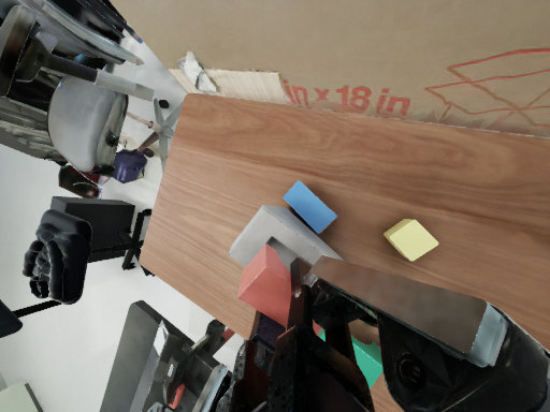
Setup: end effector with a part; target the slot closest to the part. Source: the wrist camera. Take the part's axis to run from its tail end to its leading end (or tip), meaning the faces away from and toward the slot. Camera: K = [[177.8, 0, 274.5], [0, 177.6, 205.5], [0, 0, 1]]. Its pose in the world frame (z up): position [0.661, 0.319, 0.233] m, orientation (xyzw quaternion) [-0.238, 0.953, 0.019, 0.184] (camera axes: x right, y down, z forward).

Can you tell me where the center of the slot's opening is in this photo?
(287, 266)
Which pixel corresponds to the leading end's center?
(284, 276)
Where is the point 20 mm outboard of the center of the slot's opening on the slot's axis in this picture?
(291, 279)
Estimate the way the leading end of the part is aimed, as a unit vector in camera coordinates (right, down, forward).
[-0.04, -0.26, 0.96]
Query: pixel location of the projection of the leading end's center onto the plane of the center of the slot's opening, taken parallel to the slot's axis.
(281, 262)
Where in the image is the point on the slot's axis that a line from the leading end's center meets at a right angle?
(291, 281)
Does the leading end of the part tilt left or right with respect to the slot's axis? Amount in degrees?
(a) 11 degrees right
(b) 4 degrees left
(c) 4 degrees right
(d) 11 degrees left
c
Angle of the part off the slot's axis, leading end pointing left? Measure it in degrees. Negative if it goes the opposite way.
-4
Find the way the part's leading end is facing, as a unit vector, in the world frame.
[0.48, -0.10, -0.87]
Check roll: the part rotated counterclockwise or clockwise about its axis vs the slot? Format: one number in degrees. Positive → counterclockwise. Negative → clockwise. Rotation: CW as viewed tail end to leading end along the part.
-1
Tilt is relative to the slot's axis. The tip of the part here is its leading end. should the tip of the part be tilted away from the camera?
yes
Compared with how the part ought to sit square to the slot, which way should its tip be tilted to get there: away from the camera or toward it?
Away from the camera
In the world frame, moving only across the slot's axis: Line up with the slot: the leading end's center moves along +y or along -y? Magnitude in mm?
1 mm +y
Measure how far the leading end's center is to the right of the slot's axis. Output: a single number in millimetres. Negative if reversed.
-5
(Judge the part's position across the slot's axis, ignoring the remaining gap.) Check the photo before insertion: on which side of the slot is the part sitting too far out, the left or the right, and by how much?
The left, 5 mm
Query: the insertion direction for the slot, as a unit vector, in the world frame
[0.48, 0.00, -0.88]
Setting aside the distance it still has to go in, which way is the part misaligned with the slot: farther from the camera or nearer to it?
Nearer
